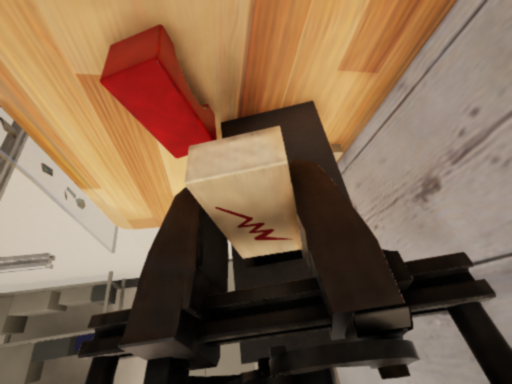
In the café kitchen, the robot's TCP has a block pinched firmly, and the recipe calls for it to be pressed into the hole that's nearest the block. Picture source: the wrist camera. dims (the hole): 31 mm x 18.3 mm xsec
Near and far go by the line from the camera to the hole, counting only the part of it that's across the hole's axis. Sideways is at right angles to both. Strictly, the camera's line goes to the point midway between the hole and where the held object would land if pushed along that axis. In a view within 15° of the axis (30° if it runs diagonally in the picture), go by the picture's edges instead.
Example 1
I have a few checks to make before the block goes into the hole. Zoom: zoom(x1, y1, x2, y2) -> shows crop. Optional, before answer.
zoom(180, 120, 360, 300)
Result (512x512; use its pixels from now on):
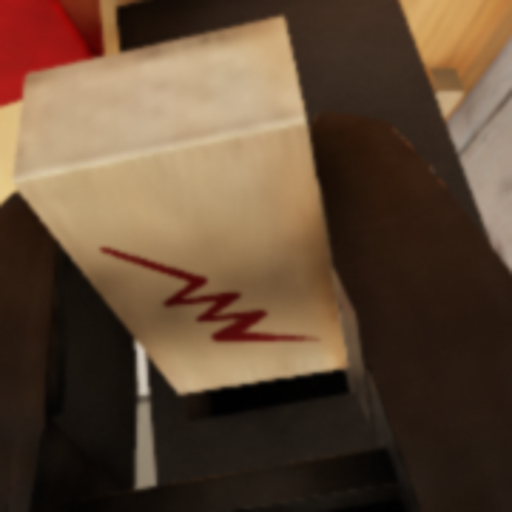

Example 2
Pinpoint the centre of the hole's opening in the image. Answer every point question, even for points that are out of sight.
(263, 356)

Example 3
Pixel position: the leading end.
(257, 340)

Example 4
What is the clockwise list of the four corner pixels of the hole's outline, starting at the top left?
(176, 324), (335, 294), (359, 391), (187, 421)

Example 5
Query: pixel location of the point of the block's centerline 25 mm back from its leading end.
(228, 270)

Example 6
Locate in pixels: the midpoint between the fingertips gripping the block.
(210, 206)

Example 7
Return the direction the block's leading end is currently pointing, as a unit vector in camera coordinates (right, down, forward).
[0.21, 0.56, 0.80]

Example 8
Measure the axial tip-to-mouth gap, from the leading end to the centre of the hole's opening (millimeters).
10.5 mm

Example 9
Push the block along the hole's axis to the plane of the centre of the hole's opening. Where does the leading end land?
(264, 356)

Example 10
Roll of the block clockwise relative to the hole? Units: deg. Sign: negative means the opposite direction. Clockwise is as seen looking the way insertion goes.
1.9

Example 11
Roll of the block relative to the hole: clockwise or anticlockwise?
clockwise

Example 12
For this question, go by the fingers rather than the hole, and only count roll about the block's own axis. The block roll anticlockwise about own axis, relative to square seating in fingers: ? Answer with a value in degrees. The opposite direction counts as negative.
-1.6

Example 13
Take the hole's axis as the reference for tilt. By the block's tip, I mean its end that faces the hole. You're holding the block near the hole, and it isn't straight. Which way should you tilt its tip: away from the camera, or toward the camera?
away

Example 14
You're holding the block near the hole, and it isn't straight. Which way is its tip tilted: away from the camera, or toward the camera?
toward

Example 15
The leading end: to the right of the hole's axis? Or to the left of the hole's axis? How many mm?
right, 0.2 mm
